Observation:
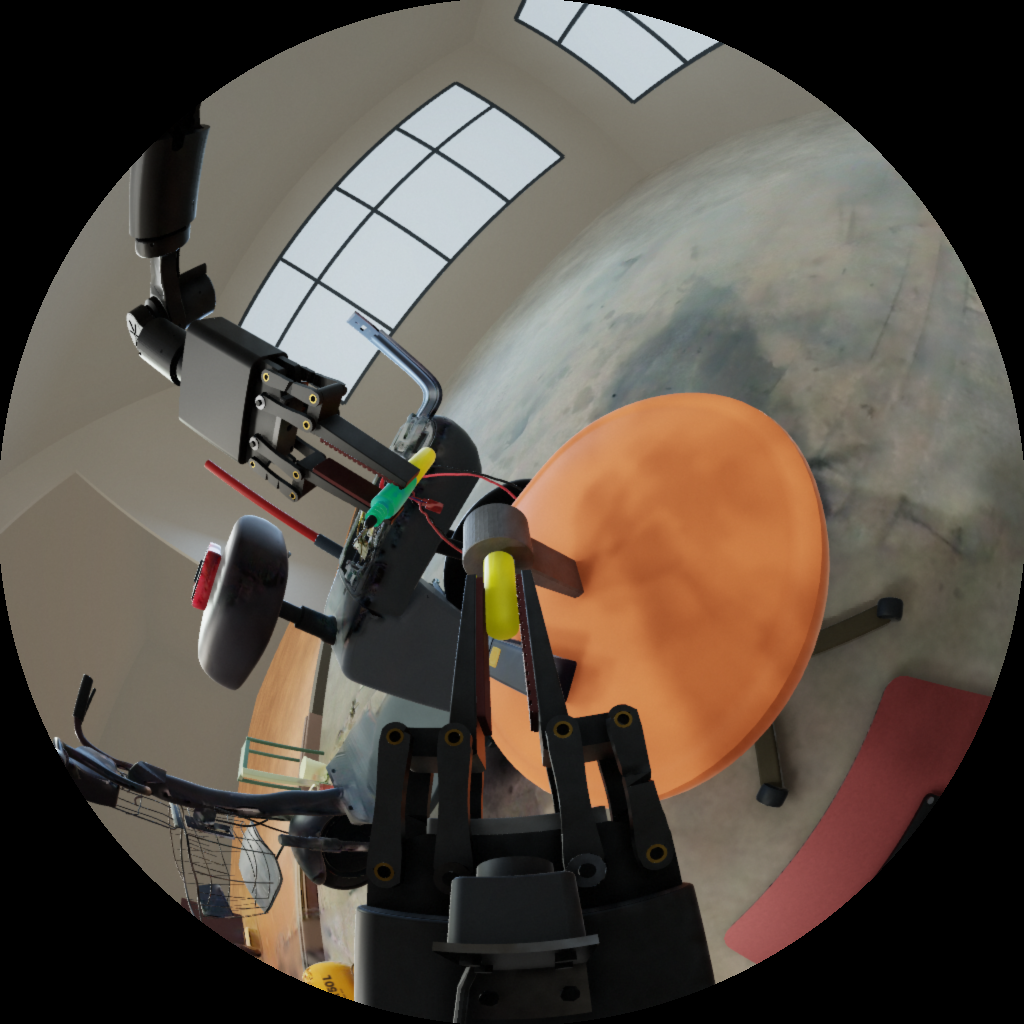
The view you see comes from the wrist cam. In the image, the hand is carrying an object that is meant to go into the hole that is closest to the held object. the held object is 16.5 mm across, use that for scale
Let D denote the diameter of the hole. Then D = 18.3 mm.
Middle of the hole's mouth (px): (498, 563)
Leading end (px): (498, 562)
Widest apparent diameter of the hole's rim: 33 px
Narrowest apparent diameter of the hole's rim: 22 px
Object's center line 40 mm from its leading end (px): (501, 618)
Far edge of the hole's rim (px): (499, 573)
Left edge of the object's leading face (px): (483, 563)
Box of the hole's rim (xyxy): [482, 551, 514, 573]
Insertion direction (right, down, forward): [-0.08, -0.63, 0.77]
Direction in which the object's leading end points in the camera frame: [-0.07, -0.54, 0.84]
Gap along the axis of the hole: 4.0 mm
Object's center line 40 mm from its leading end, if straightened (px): (503, 624)
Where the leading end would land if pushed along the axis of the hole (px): (498, 557)
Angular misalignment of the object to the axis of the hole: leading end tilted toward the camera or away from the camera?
Away
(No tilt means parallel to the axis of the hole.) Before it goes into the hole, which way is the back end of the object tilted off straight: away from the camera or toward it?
The back end is tilted 6.4° toward the camera.
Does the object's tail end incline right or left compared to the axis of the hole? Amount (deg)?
Left, 0.8°
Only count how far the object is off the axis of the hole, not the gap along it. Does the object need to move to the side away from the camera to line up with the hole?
Yes
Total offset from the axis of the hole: 4.9 mm
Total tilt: 6.5°
